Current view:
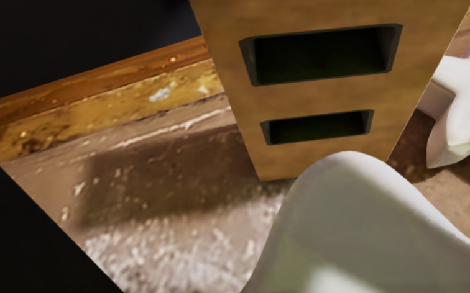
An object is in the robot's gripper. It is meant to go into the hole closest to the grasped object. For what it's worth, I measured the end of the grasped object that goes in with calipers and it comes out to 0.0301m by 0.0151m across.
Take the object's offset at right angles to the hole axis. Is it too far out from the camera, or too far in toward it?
Too far in toward the camera, 1.6 mm.
